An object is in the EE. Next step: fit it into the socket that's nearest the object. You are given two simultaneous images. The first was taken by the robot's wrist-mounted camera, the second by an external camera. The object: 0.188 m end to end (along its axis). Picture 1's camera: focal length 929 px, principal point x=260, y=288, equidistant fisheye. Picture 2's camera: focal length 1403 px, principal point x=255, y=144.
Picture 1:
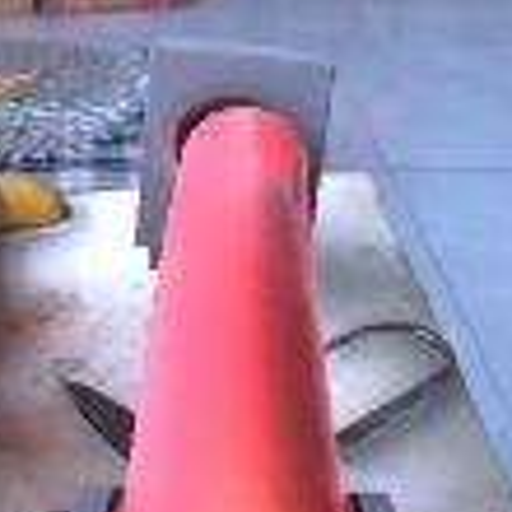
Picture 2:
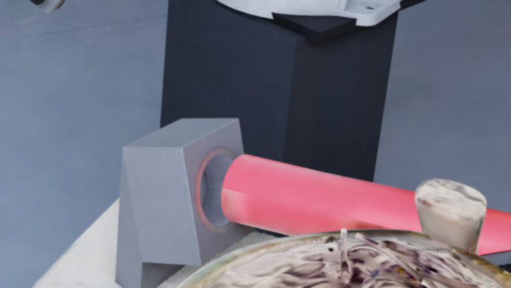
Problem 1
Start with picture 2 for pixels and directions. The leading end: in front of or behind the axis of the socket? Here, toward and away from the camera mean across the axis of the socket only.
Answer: behind
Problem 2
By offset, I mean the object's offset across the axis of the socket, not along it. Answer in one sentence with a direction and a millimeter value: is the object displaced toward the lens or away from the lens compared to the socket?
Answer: It is displaced 3.4 mm away from the lens.
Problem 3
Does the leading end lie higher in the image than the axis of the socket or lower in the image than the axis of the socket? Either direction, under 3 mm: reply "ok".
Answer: ok
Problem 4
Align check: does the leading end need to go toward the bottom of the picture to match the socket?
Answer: yes
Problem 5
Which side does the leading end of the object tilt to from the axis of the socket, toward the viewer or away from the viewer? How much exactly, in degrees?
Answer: toward, 5°
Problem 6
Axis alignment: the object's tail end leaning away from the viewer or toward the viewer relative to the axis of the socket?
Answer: away
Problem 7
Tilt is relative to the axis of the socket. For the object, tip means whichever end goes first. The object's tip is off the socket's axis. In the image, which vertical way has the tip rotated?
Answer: Up
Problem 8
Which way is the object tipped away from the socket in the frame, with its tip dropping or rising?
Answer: rising
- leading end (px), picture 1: x=244, y=163
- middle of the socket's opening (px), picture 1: x=232, y=157
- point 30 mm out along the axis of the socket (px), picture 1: x=230, y=179
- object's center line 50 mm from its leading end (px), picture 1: x=243, y=241
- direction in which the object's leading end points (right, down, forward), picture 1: [-0.01, -0.51, 0.86]
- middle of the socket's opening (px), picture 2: x=220, y=190
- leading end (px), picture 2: x=237, y=187
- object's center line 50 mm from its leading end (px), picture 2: x=321, y=206
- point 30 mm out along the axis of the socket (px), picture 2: x=268, y=191
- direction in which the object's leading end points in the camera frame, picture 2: [-0.87, -0.18, 0.46]
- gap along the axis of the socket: 8.7 mm
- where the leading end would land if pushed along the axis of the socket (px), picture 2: x=224, y=187
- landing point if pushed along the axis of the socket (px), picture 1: x=244, y=157
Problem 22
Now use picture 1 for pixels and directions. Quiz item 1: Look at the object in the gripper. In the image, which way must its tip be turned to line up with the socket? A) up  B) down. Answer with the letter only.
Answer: B
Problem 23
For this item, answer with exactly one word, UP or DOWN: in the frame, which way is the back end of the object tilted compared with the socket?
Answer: DOWN
